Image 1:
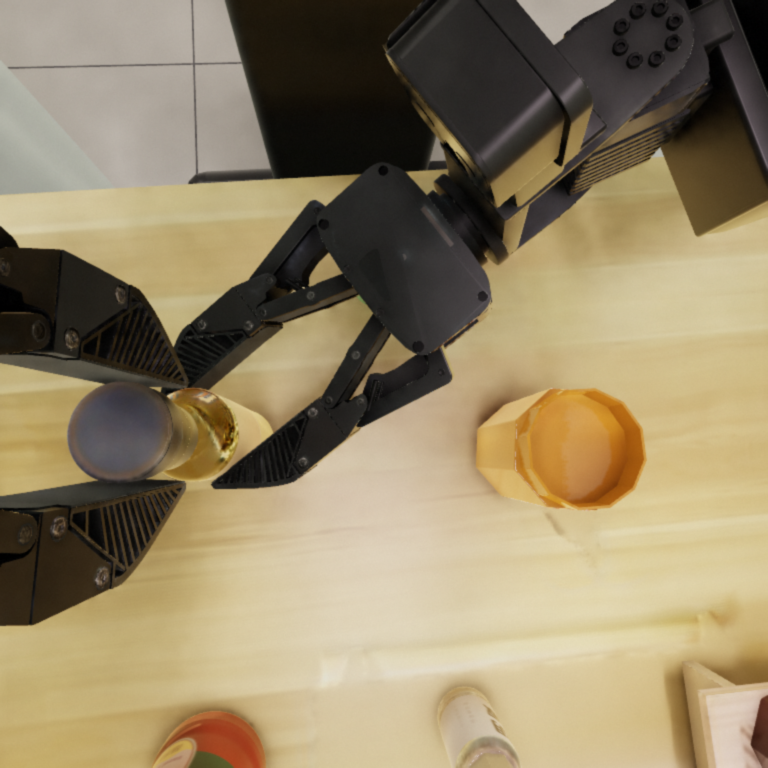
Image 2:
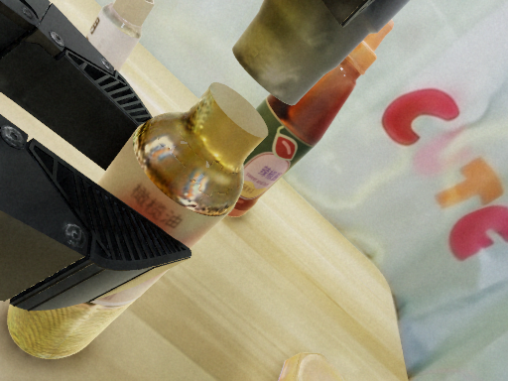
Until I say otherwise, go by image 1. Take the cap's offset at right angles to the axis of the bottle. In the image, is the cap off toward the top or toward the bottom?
Bottom

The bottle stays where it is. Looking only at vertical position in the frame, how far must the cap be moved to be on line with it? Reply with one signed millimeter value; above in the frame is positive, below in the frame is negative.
+3 mm

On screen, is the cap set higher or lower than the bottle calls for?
lower

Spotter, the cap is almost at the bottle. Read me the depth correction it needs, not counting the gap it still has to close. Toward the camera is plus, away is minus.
-2 mm
